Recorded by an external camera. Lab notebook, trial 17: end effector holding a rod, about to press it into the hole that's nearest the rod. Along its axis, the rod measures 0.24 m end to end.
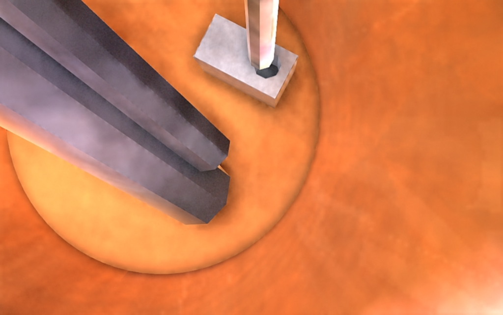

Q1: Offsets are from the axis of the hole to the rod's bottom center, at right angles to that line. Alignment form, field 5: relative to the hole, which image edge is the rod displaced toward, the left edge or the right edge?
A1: Left edge

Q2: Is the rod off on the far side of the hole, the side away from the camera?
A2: Yes

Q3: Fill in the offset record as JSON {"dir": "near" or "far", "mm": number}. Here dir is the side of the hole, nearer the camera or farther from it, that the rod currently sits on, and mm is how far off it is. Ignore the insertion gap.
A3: {"dir": "far", "mm": 2.6}

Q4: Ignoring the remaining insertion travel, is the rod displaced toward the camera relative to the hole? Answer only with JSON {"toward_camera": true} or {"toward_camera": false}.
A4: {"toward_camera": false}

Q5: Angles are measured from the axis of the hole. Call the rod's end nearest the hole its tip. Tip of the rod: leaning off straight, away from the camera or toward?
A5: Toward

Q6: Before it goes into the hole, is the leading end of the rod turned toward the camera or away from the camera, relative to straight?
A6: toward
